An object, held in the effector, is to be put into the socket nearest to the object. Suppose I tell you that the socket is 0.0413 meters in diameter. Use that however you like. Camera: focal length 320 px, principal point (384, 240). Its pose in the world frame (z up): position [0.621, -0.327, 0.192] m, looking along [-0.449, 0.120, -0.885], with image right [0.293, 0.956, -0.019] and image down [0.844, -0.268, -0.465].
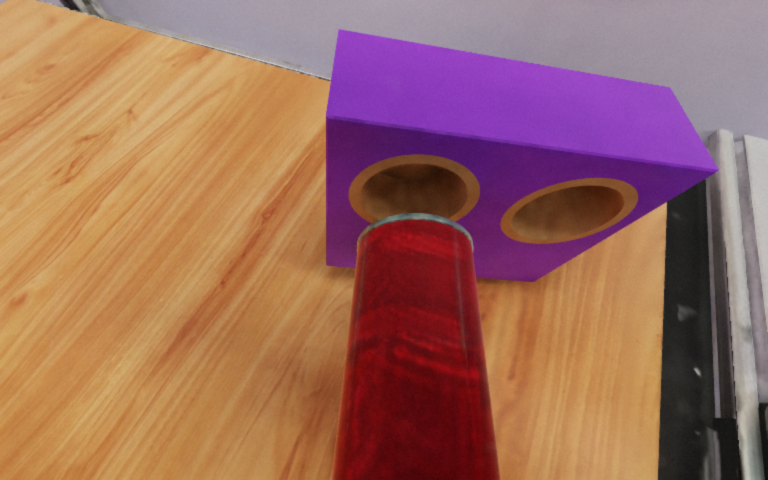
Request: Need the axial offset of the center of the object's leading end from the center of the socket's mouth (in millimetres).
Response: 21 mm
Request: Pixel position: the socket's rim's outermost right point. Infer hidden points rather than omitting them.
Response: (467, 197)
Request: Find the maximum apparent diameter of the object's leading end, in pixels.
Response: 115 px
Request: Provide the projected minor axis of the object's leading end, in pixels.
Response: 62 px
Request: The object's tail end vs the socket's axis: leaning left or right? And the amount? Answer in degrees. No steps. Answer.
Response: Left, 1 degree
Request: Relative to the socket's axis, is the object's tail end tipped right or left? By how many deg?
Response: Left, 1 degree
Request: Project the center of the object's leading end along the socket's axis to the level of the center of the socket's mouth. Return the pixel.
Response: (412, 198)
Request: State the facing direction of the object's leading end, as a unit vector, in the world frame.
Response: [-0.93, 0.34, -0.11]
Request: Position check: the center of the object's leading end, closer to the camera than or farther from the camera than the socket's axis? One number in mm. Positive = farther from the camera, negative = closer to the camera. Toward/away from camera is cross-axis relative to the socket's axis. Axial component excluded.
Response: -1
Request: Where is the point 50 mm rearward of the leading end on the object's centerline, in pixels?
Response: (414, 405)
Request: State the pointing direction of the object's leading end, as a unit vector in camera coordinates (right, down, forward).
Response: [0.05, -0.83, 0.56]
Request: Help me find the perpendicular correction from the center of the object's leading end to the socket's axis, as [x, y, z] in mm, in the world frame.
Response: [0.1, 0.2, -0.7]
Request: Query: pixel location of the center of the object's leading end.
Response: (414, 248)
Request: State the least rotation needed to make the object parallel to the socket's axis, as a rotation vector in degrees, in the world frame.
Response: [2, 6, 2]
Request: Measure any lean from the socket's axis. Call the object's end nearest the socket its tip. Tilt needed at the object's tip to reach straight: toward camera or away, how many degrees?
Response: Toward, 6°
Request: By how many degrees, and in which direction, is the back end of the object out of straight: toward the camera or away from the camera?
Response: 6°, toward the camera
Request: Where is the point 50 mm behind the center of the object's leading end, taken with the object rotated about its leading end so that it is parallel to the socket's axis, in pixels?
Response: (418, 407)
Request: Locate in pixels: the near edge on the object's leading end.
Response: (413, 212)
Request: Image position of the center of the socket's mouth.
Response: (413, 199)
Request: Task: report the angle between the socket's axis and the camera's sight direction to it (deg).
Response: 55 degrees
